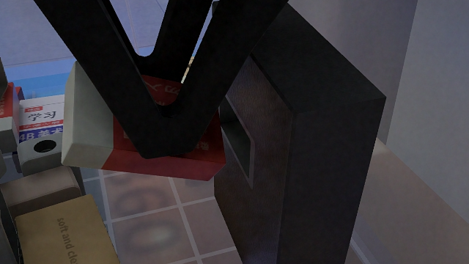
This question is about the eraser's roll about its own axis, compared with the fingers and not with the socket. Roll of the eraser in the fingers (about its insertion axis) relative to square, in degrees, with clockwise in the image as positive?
25°

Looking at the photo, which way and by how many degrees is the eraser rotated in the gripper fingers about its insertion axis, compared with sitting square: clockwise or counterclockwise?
clockwise, 25°

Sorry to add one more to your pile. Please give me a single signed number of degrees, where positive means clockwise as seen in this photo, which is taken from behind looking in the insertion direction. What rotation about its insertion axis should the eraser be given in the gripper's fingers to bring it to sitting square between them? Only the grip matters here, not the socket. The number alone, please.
-25

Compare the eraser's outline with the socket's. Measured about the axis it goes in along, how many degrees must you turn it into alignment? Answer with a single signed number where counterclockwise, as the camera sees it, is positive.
+23 degrees

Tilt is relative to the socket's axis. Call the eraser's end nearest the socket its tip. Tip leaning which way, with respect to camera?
Away from the camera.

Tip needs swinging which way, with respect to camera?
Toward the camera.

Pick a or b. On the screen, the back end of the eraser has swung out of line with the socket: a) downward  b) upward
b
